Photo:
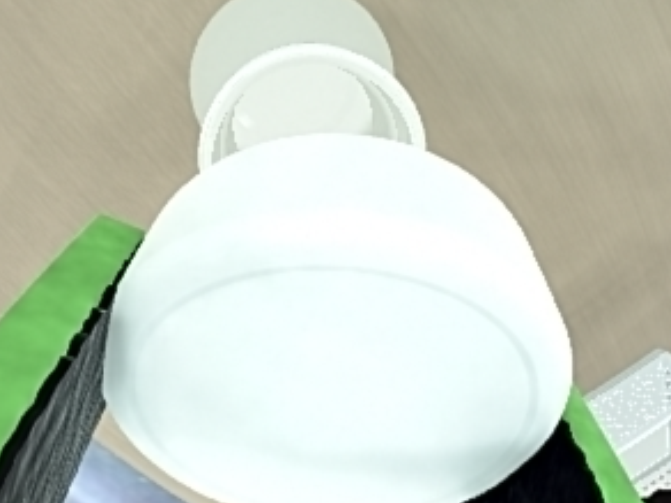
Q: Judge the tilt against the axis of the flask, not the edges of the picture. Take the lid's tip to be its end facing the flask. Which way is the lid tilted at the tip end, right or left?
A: Right

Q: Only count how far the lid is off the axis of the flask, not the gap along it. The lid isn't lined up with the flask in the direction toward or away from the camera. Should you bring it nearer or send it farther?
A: Nearer

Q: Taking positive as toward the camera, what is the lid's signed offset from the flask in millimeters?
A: -10.2 mm

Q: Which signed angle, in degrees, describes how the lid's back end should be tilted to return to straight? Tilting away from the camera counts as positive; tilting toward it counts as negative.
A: -8°
